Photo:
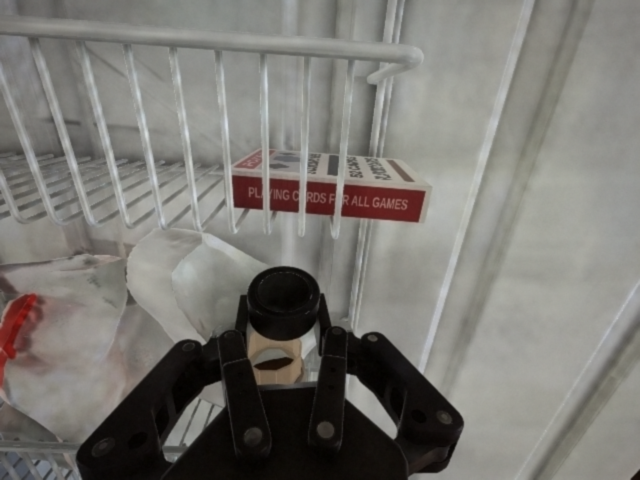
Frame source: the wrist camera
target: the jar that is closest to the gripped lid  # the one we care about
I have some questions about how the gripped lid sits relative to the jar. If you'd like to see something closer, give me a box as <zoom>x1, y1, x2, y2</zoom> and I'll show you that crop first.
<zoom>180, 270, 350, 440</zoom>
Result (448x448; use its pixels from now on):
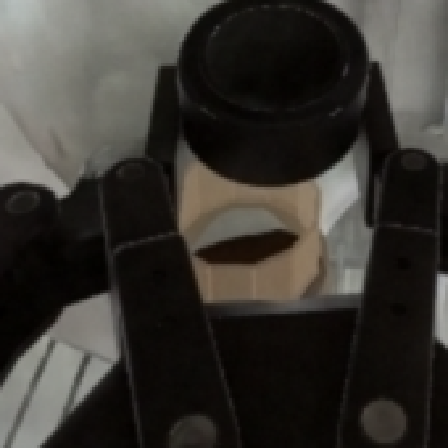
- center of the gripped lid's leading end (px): (273, 109)
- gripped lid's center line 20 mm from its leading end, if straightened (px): (273, 40)
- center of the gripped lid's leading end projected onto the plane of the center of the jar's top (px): (272, 160)
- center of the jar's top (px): (241, 203)

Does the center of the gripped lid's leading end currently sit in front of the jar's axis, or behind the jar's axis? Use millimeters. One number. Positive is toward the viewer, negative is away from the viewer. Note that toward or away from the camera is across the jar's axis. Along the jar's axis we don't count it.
-14.3

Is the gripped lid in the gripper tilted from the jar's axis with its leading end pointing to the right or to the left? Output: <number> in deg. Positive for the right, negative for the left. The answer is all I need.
0

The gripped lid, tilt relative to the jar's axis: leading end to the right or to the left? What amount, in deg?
0°
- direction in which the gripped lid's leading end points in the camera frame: [-0.09, 0.80, 0.59]
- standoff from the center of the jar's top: 15.8 mm

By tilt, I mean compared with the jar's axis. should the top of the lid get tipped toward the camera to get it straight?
no

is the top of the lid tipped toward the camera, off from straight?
yes
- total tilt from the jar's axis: 12°
